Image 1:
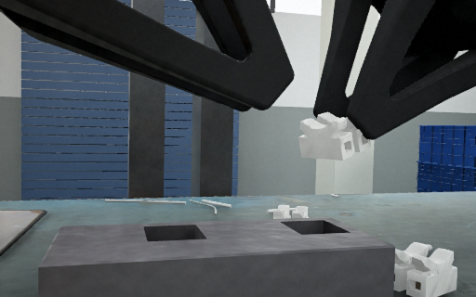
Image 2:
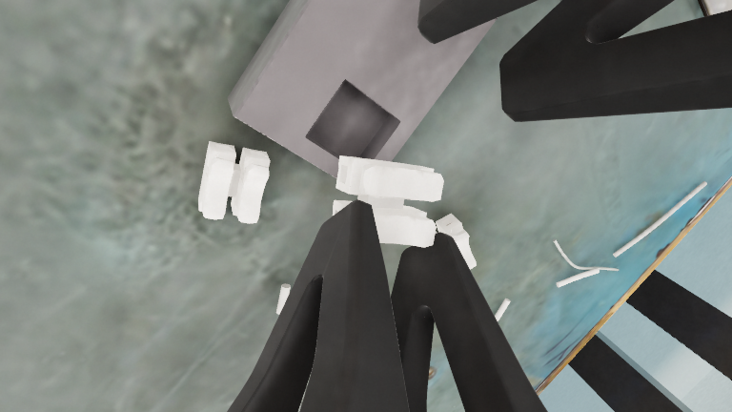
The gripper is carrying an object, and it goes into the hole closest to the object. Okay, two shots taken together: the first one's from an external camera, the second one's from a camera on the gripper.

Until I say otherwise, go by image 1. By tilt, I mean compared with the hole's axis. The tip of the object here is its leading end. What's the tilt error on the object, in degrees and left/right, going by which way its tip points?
11° right
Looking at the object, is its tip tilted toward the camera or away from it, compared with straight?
away
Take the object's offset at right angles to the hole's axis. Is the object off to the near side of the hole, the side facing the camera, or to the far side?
far
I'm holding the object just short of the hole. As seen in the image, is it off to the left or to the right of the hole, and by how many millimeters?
To the right, 7 mm
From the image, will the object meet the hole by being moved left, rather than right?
Yes
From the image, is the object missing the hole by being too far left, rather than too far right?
No
